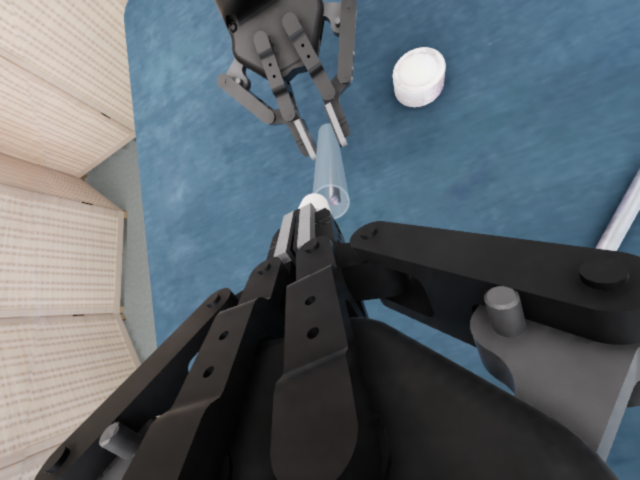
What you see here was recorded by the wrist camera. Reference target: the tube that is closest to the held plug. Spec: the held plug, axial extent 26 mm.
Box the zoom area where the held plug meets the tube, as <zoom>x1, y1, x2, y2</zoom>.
<zoom>240, 160, 360, 280</zoom>
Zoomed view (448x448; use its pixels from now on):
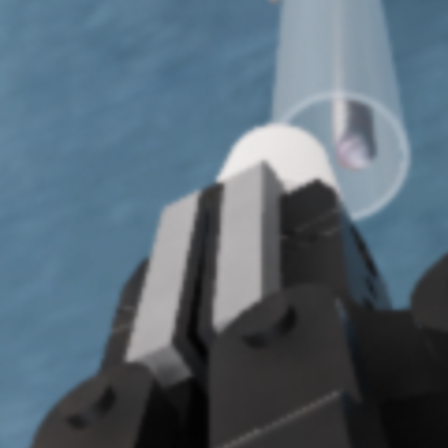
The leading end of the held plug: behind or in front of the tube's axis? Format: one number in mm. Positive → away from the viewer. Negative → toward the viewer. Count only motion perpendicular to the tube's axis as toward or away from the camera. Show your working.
Leading end at [278, 172], tube at [338, 160]
Gap along the axis ≈ 1.7 mm
Pushed straight in, it lands at [279, 167]
Its miss has a component of 8.0 px away from the viewer
Scale that way ≈ 6.22 px/mm
Offset = 8.0 / 6.22 = 1.3 mm
Final answer: 1.3
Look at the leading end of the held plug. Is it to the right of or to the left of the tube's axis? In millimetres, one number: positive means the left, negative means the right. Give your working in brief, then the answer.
Leading end at [278, 172], tube at [338, 160]
Gap along the axis ≈ 1.7 mm
Pushed straight in, it lands at [279, 167]
Its miss has a component of 59.4 px to the left
Scale that way ≈ 6.73 px/mm
Offset = 59.4 / 6.73 = 8.8 mm
Final answer: 8.8
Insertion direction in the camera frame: [0.01, -0.51, 0.86]
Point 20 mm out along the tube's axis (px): [341, 220]
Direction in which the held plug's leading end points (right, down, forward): [0.01, -0.49, 0.87]
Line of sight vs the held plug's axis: 23°
